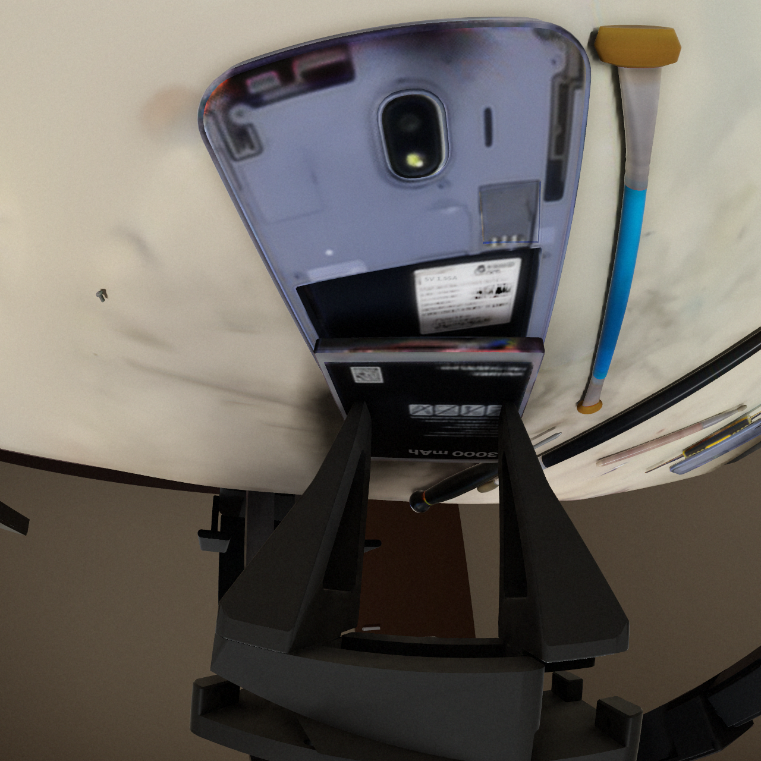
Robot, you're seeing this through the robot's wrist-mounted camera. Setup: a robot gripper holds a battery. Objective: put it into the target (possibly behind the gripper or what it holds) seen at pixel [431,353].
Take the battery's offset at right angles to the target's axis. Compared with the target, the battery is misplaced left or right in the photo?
Left
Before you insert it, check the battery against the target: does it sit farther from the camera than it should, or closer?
Farther
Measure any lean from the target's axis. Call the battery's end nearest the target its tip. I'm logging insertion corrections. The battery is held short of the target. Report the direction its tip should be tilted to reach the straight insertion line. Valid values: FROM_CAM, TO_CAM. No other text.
TO_CAM
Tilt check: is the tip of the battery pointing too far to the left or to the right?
right
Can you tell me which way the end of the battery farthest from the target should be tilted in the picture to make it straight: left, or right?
Right
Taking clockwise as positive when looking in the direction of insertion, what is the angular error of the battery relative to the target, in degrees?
2°
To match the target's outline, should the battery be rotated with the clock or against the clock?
against
